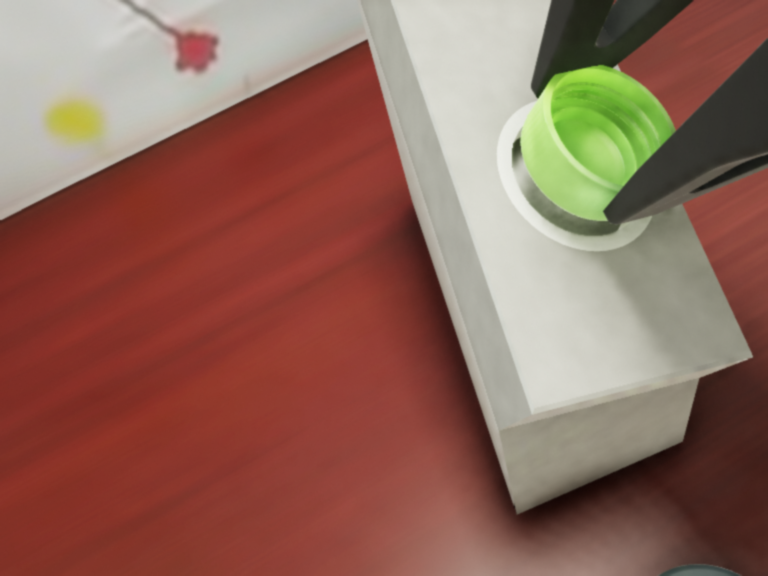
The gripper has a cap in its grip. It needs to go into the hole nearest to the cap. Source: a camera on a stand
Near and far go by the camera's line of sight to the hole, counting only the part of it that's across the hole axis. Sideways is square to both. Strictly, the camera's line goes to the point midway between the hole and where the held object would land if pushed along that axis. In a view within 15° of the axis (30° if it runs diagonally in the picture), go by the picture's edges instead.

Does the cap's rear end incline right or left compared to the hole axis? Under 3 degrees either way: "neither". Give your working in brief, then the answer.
Leading end at (580, 161)
10 mm back along its center line: (606, 133)
If it were straight, that would be at (603, 134)
The difference has a component of 1.4 px right
At about 4.96 px/mm, that's 1.4 / 4.96 = 0.3 mm
Its rear end leans asin(0.3 / 10) = 2° that way, so its leading end points left
Final answer: neither

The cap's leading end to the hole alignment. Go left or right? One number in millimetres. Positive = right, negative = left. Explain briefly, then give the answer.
Leading end at (580, 161), hole at (577, 171)
Gap along the axis ≈ 4.4 mm
Pushed straight in, it lands at (571, 172)
Its miss has a component of 4.0 px left
Scale that way ≈ 4.51 px/mm
Offset = 4.0 / 4.51 = 0.9 mm
Final answer: 0.9

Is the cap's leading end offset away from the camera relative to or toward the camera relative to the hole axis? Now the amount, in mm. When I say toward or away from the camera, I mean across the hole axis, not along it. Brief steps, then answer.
Leading end at (580, 161), hole at (577, 171)
Gap along the axis ≈ 4.4 mm
Pushed straight in, it lands at (571, 172)
Its miss has a component of 5.0 px toward the camera
Scale that way ≈ 3.51 px/mm
Offset = 5.0 / 3.51 = 1.4 mm
Final answer: 1.4 mm toward

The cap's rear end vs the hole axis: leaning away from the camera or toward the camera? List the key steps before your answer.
If it were straight, the cap would be seen about 43° from end-on
It's seen about 46° from end-on
Its rear end leans 46 - 43 = 3° away from the camera, so its leading end points toward the camera
Final answer: away

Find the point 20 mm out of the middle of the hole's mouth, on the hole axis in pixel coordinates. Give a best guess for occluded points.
(624, 116)

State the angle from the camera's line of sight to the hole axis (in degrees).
42

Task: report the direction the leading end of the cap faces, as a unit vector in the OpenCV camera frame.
[-0.25, 0.39, 0.88]
